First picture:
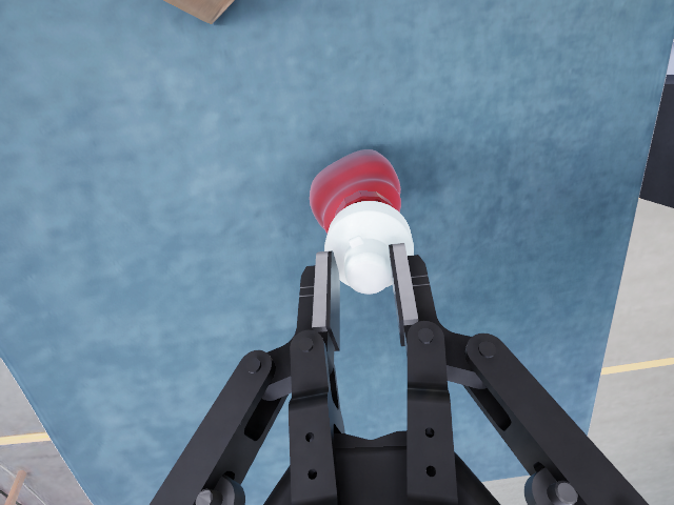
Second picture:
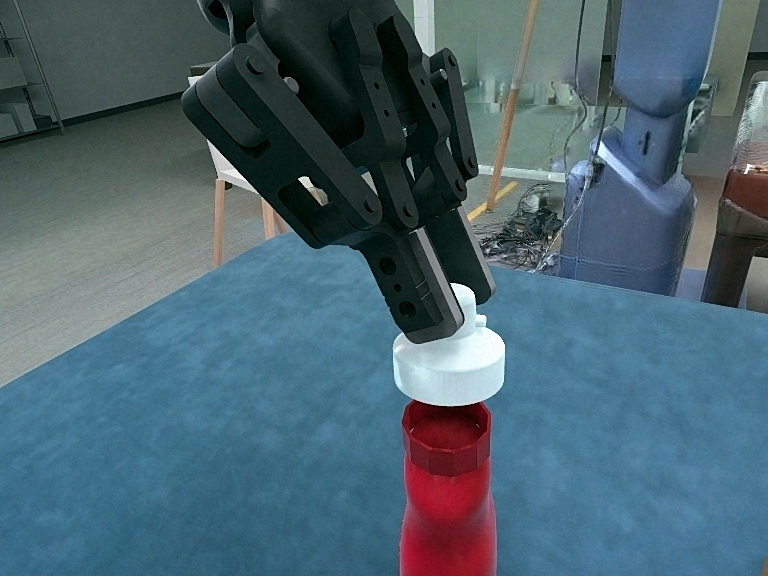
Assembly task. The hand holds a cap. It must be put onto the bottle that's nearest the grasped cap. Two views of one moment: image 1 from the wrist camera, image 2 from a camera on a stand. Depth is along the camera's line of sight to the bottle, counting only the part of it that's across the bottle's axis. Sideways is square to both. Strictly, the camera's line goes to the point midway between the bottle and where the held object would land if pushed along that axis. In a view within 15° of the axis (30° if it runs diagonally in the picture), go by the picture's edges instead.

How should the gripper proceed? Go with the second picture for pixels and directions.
Tilt the cap's rear end 9.0° to the near side, pivoting on its leading end. Move the cap 1 mm left and 1 mm to the near side. Then push it straight on.
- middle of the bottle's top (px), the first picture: (367, 227)
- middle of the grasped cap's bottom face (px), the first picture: (368, 240)
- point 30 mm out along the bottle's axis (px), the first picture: (375, 248)
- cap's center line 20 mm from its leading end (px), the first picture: (368, 258)
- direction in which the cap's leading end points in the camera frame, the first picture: [0.09, -0.46, 0.88]
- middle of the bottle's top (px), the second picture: (446, 418)
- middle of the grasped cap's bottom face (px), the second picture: (448, 376)
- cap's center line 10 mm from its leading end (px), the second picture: (448, 353)
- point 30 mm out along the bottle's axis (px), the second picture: (444, 358)
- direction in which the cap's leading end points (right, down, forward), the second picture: [0.05, 0.94, 0.35]
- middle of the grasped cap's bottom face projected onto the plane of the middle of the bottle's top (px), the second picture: (449, 415)
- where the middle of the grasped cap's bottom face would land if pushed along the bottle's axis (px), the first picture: (364, 227)
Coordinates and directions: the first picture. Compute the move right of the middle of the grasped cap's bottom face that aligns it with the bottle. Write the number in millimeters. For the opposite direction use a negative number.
2
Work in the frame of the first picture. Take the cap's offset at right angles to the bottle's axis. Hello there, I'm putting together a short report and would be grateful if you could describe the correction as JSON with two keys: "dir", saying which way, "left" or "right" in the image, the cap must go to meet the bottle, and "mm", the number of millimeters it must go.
{"dir": "right", "mm": 2}
